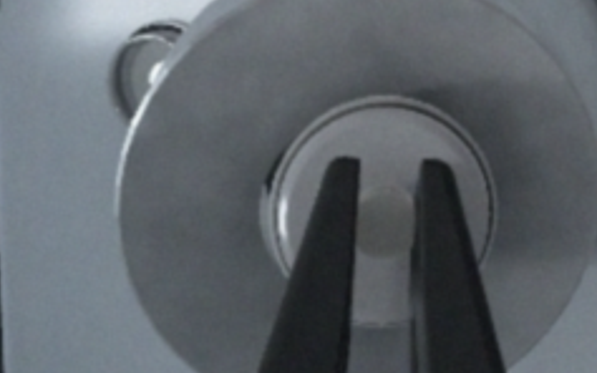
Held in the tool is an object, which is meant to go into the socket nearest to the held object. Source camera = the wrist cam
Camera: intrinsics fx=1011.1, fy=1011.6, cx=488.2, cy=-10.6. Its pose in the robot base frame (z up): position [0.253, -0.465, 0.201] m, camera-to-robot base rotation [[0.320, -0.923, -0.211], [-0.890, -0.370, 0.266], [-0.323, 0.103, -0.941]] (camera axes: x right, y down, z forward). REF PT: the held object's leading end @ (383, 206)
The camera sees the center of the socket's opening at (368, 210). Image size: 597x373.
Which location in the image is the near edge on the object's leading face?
(370, 96)
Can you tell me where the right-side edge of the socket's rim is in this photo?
(472, 194)
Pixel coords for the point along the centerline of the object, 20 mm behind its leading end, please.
(385, 231)
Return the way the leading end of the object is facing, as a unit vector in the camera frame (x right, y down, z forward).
[-0.11, 0.07, 0.99]
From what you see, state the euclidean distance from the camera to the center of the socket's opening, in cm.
14.9 cm
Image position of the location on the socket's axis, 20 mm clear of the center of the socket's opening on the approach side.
(375, 278)
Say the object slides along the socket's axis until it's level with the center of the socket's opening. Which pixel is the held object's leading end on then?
(380, 183)
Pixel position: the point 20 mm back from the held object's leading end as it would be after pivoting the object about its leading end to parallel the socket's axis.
(394, 278)
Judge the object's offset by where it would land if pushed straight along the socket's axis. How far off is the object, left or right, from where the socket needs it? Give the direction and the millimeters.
2.2 mm right
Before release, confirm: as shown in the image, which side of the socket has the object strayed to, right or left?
Right
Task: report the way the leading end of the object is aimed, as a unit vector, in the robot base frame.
[-0.31, 0.34, -0.89]
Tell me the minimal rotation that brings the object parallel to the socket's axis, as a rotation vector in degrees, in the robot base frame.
[7, -13, -7]
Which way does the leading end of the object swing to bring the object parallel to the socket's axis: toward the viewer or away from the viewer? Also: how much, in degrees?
toward, 16°
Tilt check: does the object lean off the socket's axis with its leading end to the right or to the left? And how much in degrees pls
right, 1°
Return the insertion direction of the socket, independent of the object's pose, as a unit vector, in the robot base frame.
[-0.06, 0.48, -0.88]
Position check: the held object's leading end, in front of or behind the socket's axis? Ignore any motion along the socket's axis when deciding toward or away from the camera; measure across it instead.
in front
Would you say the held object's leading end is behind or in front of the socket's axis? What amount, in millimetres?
in front, 3.7 mm
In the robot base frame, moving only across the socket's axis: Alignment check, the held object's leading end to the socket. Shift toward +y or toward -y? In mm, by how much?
+y, 0.3 mm
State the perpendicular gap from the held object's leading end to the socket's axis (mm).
4.4 mm
